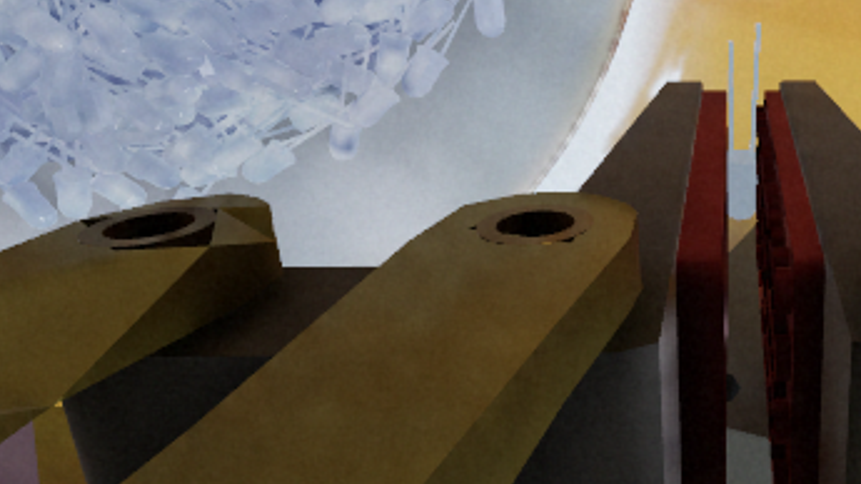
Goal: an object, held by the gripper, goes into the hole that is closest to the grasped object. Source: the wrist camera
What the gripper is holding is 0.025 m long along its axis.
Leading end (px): (739, 218)
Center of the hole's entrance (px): (709, 387)
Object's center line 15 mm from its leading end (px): (743, 106)
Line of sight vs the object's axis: 65.9°
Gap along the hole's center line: 29 mm
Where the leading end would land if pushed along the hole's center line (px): (736, 406)

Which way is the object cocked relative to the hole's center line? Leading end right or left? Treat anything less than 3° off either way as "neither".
neither

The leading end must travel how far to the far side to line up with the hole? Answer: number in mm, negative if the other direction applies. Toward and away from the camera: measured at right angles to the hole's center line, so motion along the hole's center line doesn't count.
5

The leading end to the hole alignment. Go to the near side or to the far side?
Far side

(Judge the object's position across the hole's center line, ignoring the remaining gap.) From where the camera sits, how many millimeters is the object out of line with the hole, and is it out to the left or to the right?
4 mm, to the right

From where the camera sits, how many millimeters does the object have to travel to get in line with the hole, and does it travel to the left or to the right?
4 mm, to the left
